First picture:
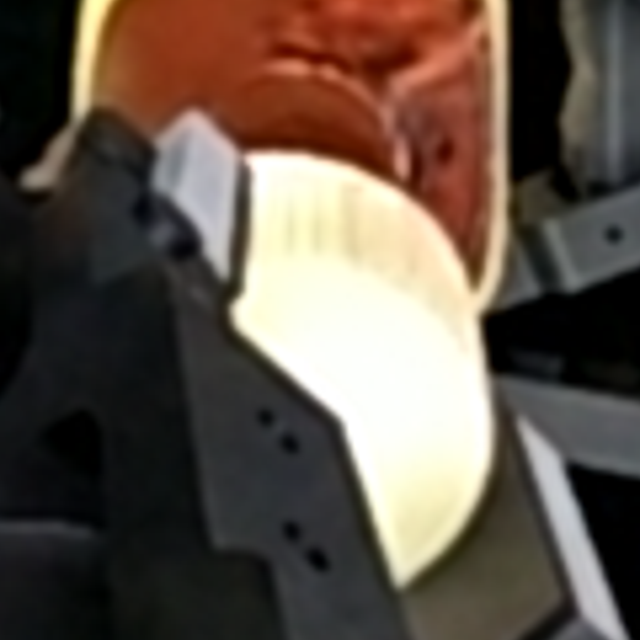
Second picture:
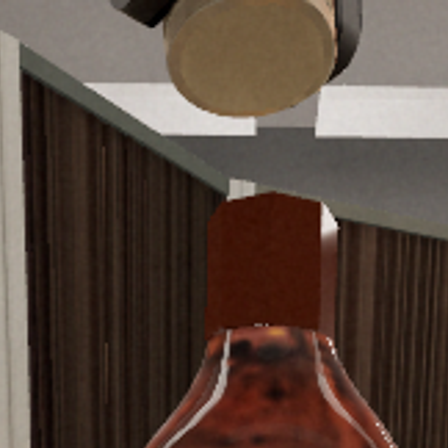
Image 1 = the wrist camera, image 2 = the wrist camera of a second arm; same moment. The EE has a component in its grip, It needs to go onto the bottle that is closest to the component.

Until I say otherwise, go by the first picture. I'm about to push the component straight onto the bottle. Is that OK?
Not yet. Tilt the component's tail end 7° toward the top of the picture, pivoting on its leading end. Move the component 4.0 mm toward the top of the picture. Then push it straight on.

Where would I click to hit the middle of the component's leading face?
(296, 318)

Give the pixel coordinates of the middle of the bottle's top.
(296, 214)

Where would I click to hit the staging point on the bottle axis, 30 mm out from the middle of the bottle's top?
(301, 281)

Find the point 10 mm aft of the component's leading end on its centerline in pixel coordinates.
(295, 361)

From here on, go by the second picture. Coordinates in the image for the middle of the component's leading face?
(253, 68)

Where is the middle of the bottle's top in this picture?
(272, 224)

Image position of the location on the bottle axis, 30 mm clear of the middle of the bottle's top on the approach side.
(275, 47)

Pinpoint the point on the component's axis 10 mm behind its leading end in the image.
(248, 8)

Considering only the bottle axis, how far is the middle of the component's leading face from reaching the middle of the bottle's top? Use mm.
26.7 mm

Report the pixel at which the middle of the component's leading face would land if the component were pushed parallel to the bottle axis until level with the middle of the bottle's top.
(251, 224)

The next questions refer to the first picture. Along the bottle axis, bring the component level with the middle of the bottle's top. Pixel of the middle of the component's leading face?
(293, 253)

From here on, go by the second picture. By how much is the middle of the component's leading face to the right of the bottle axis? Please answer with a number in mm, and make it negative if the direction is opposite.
-4.0
